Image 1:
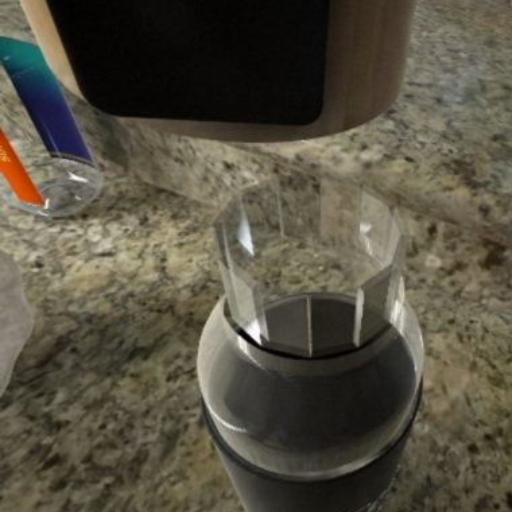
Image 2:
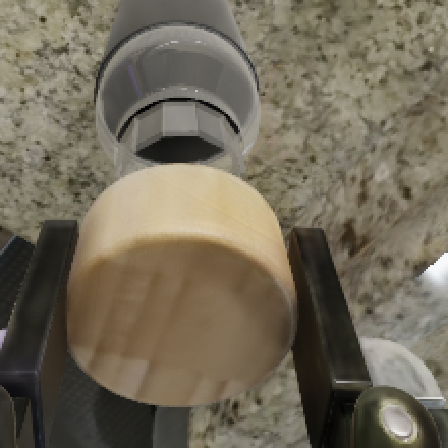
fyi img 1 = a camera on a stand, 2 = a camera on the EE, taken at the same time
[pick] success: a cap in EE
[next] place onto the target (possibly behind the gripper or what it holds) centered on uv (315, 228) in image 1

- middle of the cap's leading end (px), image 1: (245, 54)
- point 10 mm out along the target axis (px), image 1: (314, 193)
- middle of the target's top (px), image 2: (181, 189)
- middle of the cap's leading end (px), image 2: (180, 247)
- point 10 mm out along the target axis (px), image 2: (181, 209)
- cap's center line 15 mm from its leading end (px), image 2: (180, 297)
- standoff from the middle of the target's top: 38.5 mm
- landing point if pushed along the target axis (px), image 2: (177, 161)
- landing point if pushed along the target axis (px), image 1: (268, 236)
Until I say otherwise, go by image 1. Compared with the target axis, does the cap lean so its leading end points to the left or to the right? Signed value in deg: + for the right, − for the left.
-1
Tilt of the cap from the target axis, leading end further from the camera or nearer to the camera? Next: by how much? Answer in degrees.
further, 1°
